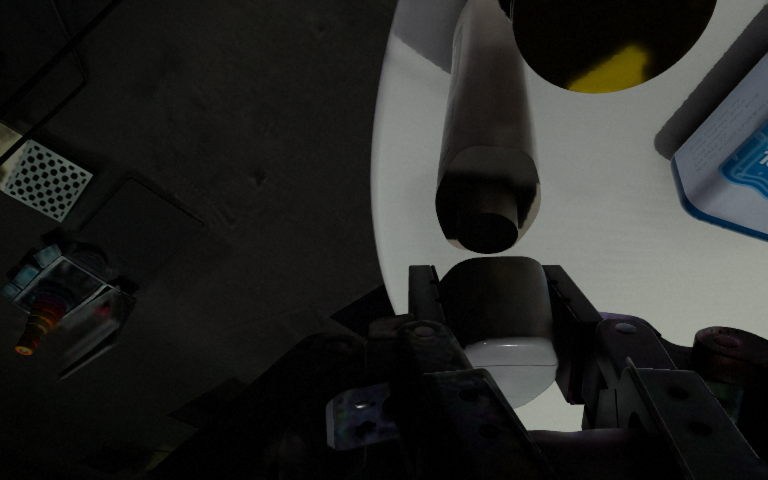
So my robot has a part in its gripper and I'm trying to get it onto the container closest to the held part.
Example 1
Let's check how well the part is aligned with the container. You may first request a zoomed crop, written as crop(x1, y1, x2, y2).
crop(310, 120, 600, 410)
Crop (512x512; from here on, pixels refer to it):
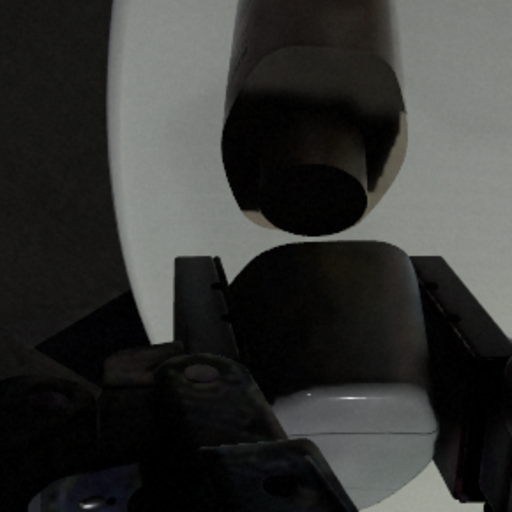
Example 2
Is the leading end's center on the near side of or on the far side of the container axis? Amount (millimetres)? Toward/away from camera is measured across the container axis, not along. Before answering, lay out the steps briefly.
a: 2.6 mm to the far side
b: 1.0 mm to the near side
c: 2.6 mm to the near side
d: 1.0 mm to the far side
Leading end at (312, 320), container at (313, 201)
Gap along the axis ≈ 22.5 mm
Pushed straight on, it lands at (314, 212)
Its miss has a component of 10.5 px to the far side
Scale that way ≈ 3.97 px/mm
Offset = 10.5 / 3.97 = 2.6 mm
=> a
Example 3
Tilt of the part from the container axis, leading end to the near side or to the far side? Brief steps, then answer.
If it were straight, the part would be seen about 54° from end-on
It's seen about 62° from end-on
Its tail end leans 62 - 54 = 8° to the far side, so its leading end points to the near side
=> Near side
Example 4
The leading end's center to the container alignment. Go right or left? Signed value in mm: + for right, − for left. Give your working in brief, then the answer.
Leading end at (312, 320), container at (313, 201)
Gap along the axis ≈ 22.5 mm
Pushed straight on, it lands at (314, 212)
Its miss has a component of 0.8 px right
Scale that way ≈ 6.04 px/mm
Offset = 0.8 / 6.04 = 0.1 mm
=> -0.1
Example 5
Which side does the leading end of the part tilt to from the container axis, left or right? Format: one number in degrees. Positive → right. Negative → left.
-8
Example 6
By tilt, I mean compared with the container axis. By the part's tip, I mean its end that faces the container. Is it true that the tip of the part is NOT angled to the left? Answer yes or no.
no
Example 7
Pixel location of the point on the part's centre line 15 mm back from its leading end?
(325, 410)
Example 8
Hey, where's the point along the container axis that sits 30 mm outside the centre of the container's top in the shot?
(311, 351)
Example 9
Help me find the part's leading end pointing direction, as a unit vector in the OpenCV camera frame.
[-0.03, -0.82, 0.57]
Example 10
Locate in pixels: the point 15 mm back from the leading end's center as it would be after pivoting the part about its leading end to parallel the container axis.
(311, 404)
